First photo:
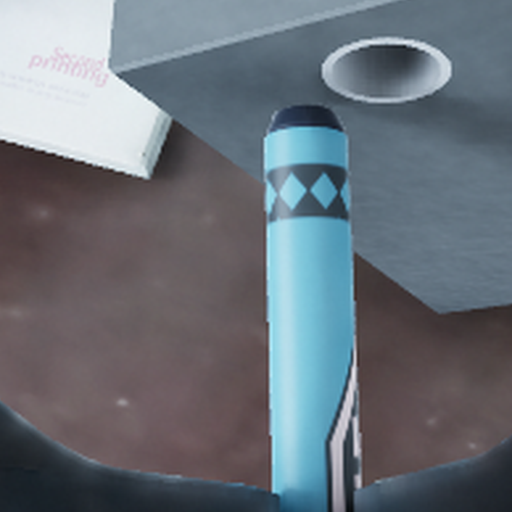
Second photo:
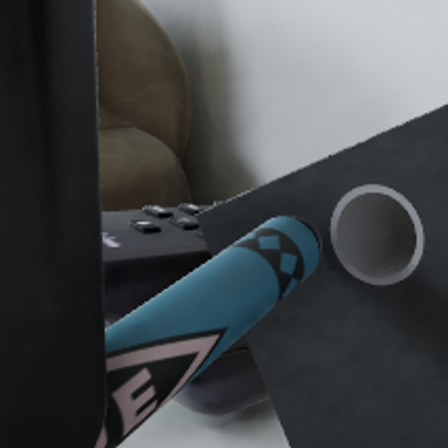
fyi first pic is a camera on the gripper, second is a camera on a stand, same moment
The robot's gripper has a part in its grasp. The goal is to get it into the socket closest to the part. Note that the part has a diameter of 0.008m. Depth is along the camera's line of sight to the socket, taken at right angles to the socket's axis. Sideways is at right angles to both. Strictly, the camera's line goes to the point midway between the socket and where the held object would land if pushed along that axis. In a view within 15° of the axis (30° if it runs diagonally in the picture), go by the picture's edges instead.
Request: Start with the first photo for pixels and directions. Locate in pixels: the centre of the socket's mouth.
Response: (386, 72)
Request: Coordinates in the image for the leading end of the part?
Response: (304, 109)
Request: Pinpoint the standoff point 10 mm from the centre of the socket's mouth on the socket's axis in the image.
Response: (387, 165)
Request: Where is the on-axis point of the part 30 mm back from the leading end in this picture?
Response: (315, 423)
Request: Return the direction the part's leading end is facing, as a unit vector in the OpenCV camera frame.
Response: [-0.04, -0.98, 0.21]
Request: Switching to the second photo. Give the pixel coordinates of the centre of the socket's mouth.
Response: (376, 235)
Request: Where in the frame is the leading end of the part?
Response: (302, 238)
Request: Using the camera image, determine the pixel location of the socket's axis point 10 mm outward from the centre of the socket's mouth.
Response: (334, 256)
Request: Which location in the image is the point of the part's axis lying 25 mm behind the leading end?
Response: (155, 352)
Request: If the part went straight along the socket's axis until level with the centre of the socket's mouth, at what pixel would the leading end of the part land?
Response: (319, 230)
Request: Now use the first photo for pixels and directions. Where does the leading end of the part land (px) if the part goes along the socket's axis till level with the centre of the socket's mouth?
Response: (305, 73)
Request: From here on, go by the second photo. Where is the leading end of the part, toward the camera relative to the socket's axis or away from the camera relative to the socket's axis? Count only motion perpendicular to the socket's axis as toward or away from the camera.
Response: Away
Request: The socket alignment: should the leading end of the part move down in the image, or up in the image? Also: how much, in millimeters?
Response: Down, 4 mm
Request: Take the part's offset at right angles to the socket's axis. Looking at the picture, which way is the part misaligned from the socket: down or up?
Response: Up
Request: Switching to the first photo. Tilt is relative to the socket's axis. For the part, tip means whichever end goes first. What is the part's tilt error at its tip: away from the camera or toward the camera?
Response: The tip is off by 9° toward the camera.
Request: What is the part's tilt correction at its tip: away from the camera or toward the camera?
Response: The tip needs 9° away from the camera.
